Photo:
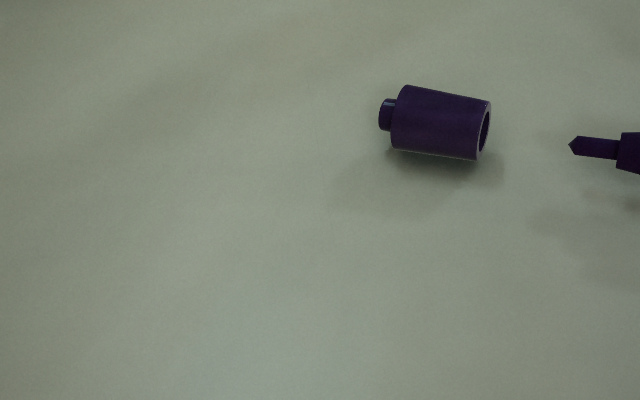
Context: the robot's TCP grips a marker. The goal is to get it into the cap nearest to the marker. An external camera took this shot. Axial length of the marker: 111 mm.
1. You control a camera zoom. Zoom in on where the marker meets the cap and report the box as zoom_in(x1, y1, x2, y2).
zoom_in(370, 0, 640, 270)
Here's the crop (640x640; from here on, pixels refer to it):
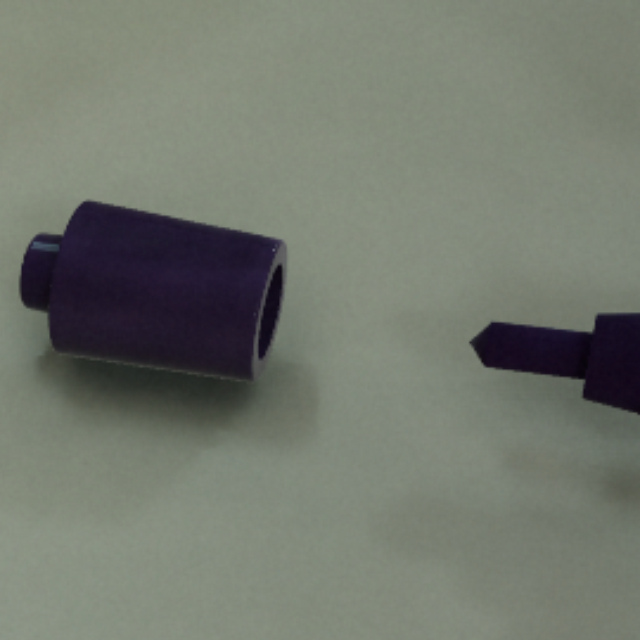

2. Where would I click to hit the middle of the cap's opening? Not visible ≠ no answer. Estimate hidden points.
(270, 312)

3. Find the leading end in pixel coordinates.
(469, 341)

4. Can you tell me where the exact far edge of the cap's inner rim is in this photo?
(277, 313)

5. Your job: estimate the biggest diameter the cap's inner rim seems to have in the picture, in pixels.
98 px

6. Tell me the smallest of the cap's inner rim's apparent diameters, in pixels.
15 px

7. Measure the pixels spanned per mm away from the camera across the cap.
1.3

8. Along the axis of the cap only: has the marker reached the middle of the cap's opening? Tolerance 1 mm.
No

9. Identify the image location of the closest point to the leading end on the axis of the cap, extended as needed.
(469, 347)

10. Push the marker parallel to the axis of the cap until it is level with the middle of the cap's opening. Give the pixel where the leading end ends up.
(267, 306)

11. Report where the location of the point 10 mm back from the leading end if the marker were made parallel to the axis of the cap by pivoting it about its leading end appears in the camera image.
(567, 359)

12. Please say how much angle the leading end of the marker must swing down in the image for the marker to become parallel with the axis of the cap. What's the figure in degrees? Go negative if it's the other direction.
-3

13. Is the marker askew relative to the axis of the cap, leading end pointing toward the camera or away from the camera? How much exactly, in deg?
Away, 2°
